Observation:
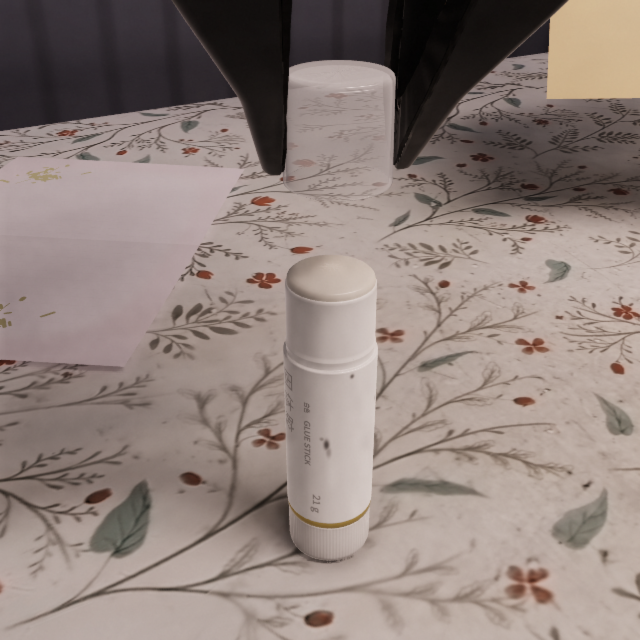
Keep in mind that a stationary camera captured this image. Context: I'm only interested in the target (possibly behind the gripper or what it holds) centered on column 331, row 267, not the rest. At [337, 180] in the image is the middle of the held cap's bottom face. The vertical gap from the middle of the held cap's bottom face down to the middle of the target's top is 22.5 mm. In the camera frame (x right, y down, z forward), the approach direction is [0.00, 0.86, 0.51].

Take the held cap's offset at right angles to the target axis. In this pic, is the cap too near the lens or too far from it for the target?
Too far
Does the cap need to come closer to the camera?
Yes.
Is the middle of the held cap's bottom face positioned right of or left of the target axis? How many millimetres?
Right, 1 mm
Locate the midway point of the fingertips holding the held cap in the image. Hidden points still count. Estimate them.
[335, 146]
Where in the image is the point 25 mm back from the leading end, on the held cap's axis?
[338, 73]
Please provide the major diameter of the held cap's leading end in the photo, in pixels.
109 px
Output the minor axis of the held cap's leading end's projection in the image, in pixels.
39 px
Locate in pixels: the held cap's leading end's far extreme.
[337, 162]
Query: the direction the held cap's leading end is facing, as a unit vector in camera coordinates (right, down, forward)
[0.00, 0.86, 0.51]
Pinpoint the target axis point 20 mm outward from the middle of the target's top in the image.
[331, 192]
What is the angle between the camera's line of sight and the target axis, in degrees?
63.1 degrees
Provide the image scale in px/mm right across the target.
4.0
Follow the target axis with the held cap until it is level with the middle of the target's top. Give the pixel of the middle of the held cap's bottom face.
[336, 265]
